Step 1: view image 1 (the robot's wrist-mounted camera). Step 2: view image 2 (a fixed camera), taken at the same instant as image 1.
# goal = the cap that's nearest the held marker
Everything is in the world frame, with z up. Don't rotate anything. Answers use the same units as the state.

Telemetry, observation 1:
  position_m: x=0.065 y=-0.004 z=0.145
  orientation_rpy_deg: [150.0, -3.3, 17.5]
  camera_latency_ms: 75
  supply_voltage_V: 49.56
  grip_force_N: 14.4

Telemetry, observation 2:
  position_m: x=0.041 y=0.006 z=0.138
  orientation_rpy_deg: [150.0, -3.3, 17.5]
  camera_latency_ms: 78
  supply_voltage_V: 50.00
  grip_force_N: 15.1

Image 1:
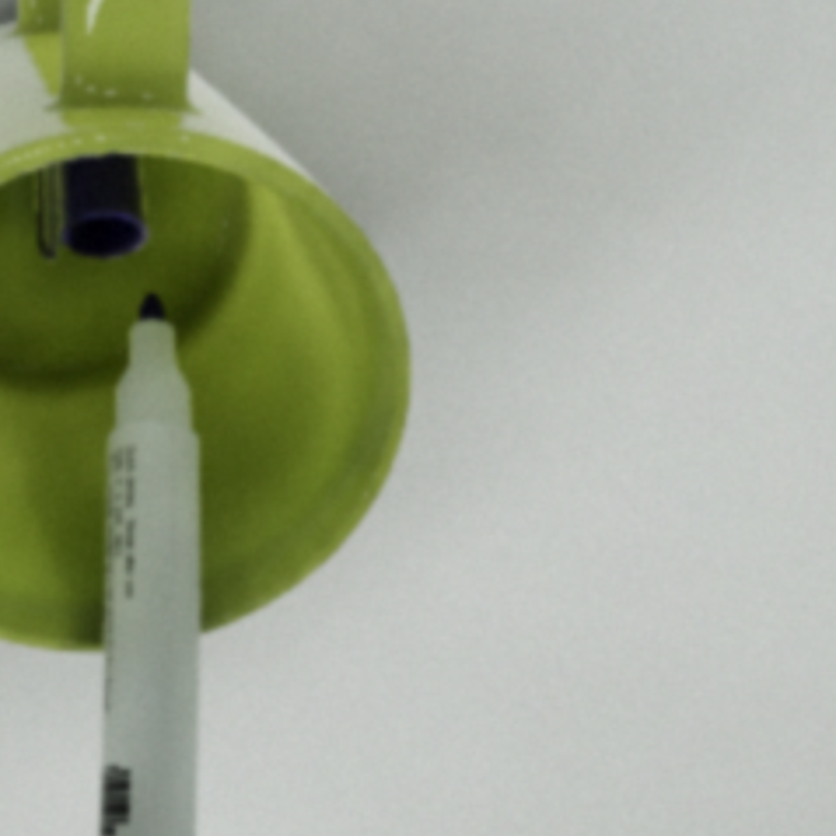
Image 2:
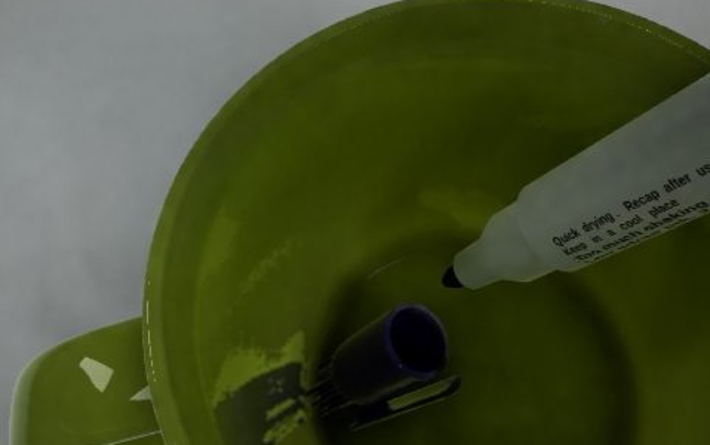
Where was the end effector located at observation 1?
x=0.065 y=-0.004 z=0.145
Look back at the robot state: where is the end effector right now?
x=0.041 y=0.006 z=0.138
